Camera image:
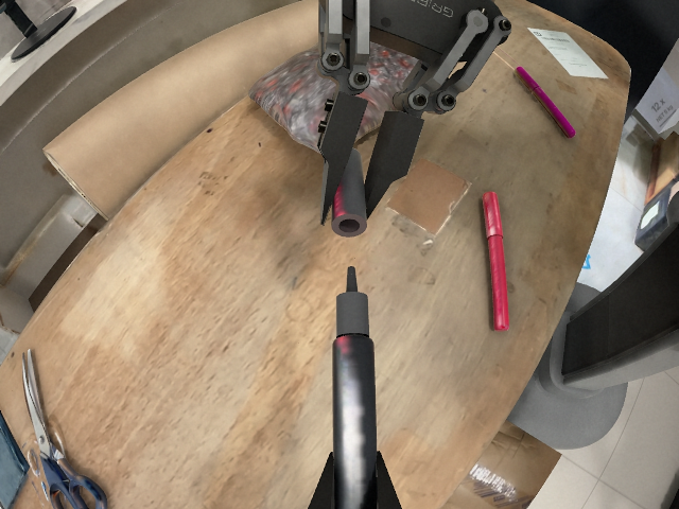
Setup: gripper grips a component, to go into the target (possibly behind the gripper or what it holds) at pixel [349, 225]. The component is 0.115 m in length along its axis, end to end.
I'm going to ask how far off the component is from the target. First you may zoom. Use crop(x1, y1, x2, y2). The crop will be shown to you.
crop(280, 190, 460, 370)
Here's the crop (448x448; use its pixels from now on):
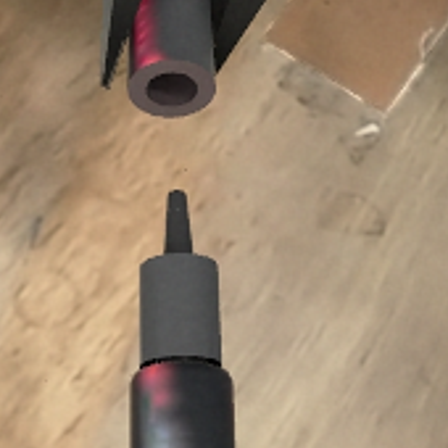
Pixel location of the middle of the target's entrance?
(171, 89)
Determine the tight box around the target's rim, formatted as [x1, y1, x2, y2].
[145, 72, 197, 106]
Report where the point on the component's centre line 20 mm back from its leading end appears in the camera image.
(179, 317)
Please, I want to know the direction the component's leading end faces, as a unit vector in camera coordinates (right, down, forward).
[-0.01, -0.88, 0.48]
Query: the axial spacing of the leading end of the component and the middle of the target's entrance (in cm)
2.36
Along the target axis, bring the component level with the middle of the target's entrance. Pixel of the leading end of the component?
(173, 77)
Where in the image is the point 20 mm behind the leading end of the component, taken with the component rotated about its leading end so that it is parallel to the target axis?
(179, 310)
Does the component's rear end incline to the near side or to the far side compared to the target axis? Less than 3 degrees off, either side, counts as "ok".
far side
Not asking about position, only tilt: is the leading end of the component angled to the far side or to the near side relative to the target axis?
near side
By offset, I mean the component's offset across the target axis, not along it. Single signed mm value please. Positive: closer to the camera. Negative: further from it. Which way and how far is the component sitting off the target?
3.1
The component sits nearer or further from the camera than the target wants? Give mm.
Nearer, 3.1 mm.
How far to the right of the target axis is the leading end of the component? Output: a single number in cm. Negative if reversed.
0.04
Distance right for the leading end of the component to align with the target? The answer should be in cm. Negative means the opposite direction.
-0.04
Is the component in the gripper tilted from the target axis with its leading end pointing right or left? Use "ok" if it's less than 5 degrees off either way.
ok
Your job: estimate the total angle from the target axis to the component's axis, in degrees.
8
